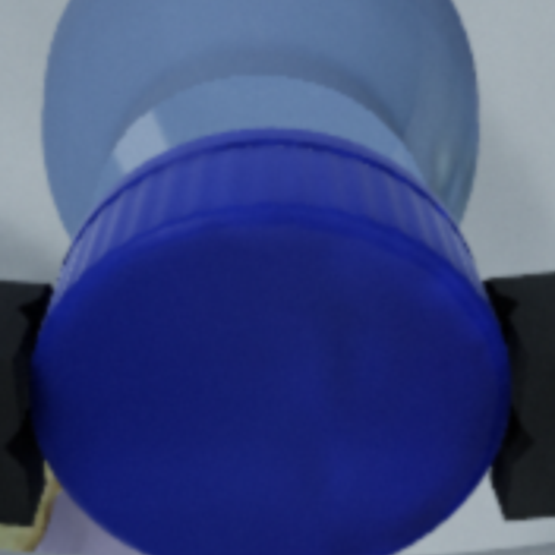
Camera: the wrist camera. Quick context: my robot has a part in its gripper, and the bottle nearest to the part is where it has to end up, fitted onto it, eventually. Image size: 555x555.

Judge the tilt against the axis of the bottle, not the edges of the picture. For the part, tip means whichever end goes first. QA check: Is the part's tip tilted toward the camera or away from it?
The tip is tilted 5° toward the camera.
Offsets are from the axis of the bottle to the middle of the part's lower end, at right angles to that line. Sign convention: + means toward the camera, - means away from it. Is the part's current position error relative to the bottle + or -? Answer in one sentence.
The error is -.
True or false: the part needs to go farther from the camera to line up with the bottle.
False
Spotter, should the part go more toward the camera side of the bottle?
Yes
